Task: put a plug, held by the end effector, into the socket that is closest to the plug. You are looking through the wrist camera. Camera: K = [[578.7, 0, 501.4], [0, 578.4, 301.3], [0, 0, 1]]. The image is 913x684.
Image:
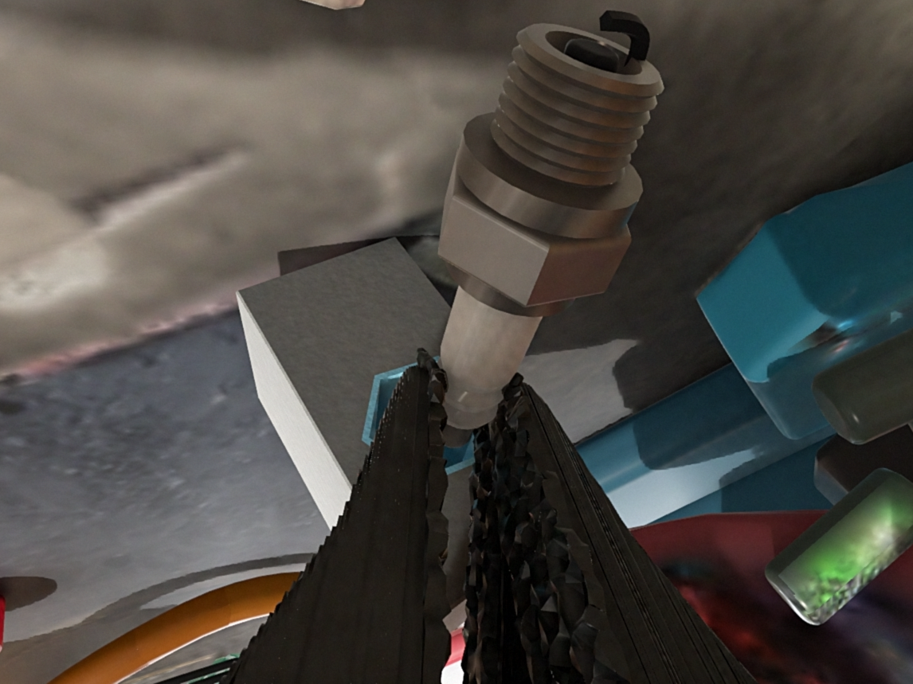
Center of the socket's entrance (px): [431, 415]
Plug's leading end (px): [451, 433]
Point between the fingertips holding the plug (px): [459, 392]
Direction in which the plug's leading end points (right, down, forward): [-0.28, 0.73, 0.62]
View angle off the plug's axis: 38 degrees
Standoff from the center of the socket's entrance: 0.0238 m
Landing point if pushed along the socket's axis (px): [432, 492]
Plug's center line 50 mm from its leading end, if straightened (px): [535, 166]
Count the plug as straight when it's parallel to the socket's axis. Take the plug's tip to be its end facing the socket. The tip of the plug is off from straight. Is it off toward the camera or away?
toward
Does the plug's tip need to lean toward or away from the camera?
It needs to lean away from the camera.
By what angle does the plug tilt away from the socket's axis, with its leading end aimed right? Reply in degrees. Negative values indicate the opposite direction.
-2
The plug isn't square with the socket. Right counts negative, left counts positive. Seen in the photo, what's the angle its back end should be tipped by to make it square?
2°
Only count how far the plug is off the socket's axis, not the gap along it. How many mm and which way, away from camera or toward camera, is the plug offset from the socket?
15.0 mm toward the camera.
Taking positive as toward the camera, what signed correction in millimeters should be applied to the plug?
-15.0 mm
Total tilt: 11 degrees
